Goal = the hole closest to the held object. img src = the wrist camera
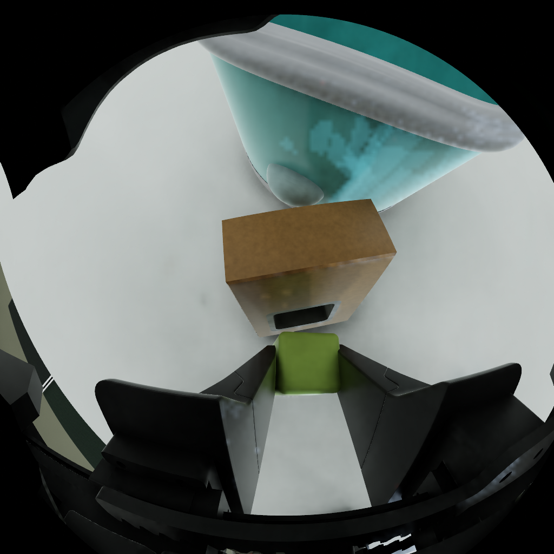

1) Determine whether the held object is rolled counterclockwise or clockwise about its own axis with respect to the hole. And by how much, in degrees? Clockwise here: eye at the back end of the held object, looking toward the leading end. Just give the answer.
clockwise, 13 degrees
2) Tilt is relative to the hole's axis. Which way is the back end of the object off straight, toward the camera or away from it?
Toward the camera, by 5°.
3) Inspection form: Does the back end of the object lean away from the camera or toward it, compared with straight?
The back end leans 5° toward the camera.
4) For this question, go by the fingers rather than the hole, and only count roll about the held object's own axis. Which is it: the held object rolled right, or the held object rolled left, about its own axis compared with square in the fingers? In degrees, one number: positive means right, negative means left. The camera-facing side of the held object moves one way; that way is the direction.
+11
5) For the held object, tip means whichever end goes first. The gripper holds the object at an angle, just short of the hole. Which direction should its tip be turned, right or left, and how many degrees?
Left, 10 degrees
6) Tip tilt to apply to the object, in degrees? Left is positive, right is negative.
+10°
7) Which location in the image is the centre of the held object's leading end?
(302, 338)
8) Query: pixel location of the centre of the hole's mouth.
(303, 318)
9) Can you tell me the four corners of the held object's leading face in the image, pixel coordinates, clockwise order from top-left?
(280, 329), (339, 332), (320, 345), (271, 344)
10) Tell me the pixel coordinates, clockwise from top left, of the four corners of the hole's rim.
(272, 314), (335, 302), (326, 320), (276, 329)
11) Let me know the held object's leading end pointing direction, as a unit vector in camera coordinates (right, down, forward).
[0.01, -0.87, 0.49]
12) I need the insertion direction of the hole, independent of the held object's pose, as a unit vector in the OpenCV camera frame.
[-0.17, -0.88, 0.44]
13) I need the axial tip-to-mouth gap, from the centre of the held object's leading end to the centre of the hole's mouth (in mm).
10 mm
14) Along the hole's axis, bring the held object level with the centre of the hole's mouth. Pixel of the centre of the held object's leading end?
(298, 318)
